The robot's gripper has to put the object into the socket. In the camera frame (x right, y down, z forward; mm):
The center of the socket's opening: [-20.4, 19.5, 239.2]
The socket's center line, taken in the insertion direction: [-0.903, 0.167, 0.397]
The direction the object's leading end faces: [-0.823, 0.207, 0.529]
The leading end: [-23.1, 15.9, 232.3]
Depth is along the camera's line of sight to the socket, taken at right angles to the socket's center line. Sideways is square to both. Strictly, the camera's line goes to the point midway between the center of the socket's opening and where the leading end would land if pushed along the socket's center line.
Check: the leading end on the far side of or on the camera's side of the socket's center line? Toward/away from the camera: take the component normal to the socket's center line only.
camera's side
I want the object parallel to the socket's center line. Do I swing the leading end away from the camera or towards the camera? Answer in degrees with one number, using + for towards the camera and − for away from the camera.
+9
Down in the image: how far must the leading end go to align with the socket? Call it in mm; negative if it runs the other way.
+3.6
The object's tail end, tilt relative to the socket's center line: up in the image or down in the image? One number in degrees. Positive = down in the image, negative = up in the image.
-2
